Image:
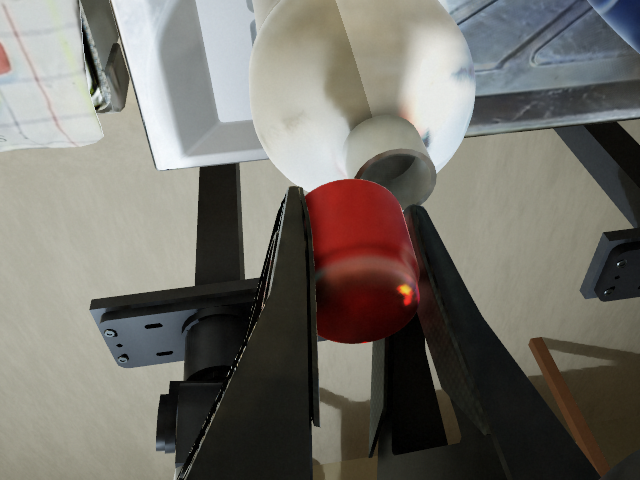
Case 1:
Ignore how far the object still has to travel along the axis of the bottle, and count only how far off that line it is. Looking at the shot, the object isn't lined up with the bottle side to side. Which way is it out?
Left
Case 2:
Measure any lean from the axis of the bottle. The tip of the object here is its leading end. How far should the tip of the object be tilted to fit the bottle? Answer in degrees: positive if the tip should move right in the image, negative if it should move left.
-3°
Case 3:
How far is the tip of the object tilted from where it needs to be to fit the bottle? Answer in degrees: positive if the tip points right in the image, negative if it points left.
+3°
